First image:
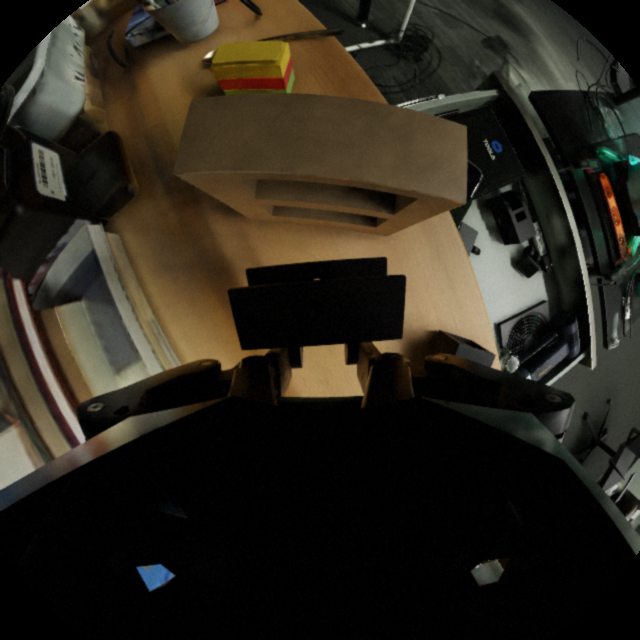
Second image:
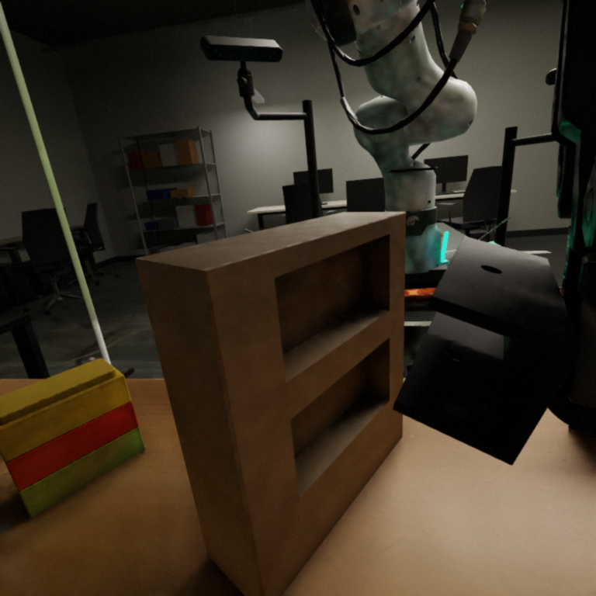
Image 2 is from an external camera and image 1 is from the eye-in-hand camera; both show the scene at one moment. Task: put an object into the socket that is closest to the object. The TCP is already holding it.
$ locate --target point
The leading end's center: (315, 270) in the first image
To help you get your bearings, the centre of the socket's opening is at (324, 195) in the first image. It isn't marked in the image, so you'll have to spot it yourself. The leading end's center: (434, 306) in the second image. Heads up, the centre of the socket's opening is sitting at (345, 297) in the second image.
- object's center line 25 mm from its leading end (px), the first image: (319, 318)
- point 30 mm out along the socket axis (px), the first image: (317, 255)
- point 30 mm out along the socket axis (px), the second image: (415, 309)
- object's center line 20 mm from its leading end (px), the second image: (497, 326)
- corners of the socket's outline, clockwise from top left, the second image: (273, 275), (389, 233), (389, 310), (285, 383)
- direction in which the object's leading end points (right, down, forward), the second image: [-0.86, -0.33, 0.39]
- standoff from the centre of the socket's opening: 37.0 mm
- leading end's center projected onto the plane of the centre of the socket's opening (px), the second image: (345, 291)
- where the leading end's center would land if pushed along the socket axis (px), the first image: (324, 193)

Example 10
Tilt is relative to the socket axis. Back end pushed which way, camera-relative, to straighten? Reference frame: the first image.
Toward the camera.

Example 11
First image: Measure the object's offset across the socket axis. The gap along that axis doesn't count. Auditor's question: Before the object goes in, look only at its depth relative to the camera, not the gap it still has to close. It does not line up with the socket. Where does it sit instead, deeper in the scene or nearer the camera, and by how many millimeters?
Nearer the camera, 2.8 mm

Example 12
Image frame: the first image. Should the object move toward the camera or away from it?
away

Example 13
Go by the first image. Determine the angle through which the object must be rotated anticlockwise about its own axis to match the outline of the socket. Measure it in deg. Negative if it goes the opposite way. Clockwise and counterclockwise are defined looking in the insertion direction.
1

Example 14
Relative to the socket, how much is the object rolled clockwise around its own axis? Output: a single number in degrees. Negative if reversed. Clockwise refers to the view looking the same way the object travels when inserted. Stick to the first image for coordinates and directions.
1

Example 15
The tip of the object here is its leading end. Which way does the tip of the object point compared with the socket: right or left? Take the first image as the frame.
Left

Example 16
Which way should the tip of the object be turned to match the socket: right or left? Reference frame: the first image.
Right
